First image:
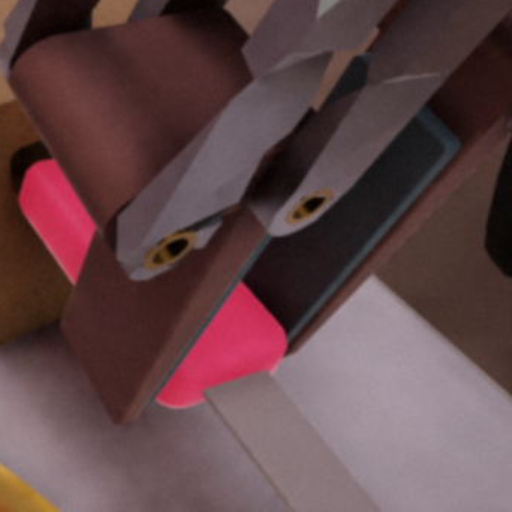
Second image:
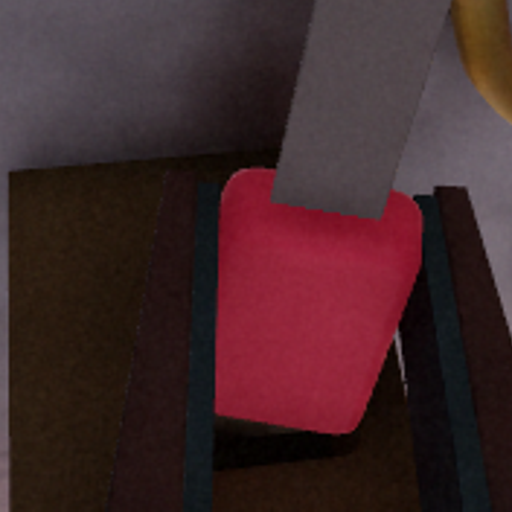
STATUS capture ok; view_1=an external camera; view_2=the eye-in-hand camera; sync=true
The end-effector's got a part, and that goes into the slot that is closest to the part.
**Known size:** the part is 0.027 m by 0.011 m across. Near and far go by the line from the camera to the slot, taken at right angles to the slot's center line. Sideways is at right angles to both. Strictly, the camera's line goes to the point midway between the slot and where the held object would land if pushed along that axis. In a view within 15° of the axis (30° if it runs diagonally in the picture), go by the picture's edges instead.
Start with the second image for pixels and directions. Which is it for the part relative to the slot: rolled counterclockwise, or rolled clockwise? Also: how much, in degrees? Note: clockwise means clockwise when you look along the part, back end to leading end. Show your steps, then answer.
Across its leading end, its midline runs from (204, 384) to (349, 409)
Matched to the slot, that would run from (203, 404) to (348, 390)
So it's rolled about 15° clockwise
Answer: clockwise, 15 deg
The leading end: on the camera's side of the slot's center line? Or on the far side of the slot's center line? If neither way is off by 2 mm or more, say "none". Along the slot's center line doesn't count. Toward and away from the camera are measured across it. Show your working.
The second image: leading end at (276, 397), slot at (271, 423)
The first image: leading end at (68, 171), slot at (69, 152)
Let g be the gap along the axis, d the offset away from the second image's camera, and s the offset to the right in the second image
s ≈ -0.3 mm
In the second image it looks 4.1 mm out along the axis: 0.28 g + 0.96 d = 4.1
In the first image it looks 2.6 mm out along the axis: 0.73 g + 0.37 d - 0.58 s = 2.6
Solving: g = 1.4 mm, d = 3.9 mm
Answer: far side
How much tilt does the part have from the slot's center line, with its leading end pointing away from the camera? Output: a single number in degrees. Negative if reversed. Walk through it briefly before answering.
If it were straight, the part would be seen about 17° from end-on
It's seen about 24° from end-on
Its back end leans 24 - 17 = 7° away from the camera, so its leading end points towards the camera
Answer: -7
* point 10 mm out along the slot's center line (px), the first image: (94, 177)
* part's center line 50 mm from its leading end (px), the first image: (206, 345)
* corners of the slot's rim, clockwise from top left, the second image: (180, 393), (350, 375), (364, 453), (187, 474)
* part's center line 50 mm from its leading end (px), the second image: (317, 238)
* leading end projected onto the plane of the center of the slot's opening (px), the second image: (275, 399)
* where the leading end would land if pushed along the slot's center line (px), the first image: (64, 168)
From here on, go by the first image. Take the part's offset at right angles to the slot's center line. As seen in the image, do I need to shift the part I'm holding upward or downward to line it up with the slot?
upward
